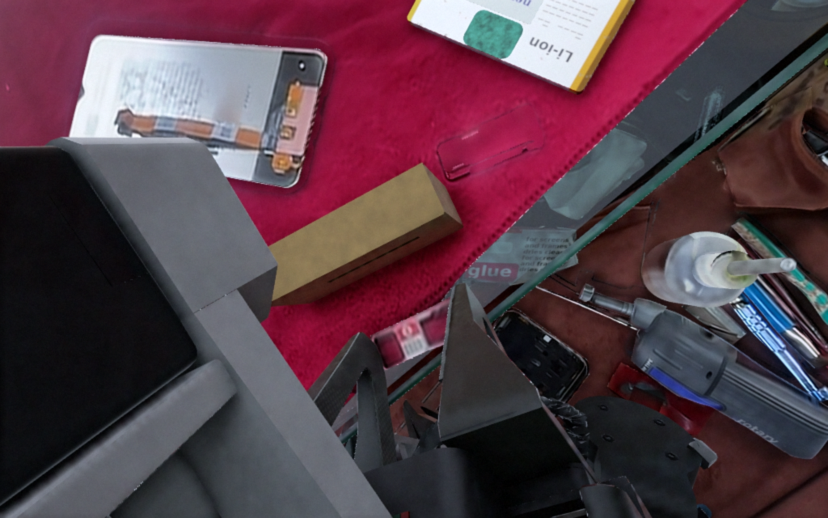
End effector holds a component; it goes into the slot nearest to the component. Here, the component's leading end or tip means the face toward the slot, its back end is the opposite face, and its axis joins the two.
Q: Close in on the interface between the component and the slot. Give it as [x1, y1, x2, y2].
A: [230, 140, 490, 400]
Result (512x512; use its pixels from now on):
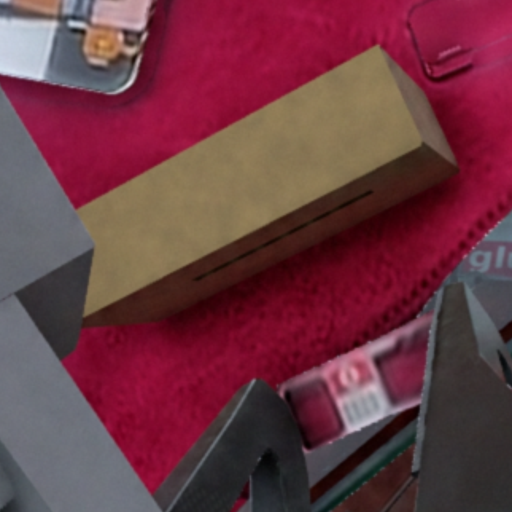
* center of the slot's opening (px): (280,237)
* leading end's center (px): (363,341)
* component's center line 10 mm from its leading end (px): (384,388)
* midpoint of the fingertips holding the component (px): (362,353)
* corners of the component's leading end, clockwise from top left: (274,383), (456,297), (458,296), (277,381)
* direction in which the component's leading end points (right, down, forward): [-0.41, -0.90, 0.15]
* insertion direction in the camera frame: [-0.40, -0.90, 0.17]
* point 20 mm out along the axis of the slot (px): (317,324)
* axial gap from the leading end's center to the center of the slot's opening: 27.2 mm
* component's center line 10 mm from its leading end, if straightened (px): (383,388)

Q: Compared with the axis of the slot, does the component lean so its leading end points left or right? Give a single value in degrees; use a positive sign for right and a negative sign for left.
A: -0.8

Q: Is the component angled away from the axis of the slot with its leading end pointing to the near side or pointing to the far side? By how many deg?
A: 1.0° to the near side

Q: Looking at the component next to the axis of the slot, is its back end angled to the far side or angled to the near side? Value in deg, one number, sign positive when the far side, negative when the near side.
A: 1.0

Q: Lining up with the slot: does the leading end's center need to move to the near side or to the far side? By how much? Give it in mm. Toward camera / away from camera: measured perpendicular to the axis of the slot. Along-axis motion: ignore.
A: 6.3 mm to the far side

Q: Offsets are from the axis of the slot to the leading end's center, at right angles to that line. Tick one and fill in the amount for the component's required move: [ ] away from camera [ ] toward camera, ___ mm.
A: Away from camera, 6.3 mm

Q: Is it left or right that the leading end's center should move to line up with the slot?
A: left

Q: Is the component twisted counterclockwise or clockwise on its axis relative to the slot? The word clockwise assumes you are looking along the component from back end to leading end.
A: counterclockwise

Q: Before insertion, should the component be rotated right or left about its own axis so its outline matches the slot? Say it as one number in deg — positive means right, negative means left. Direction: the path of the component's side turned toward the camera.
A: 3.6
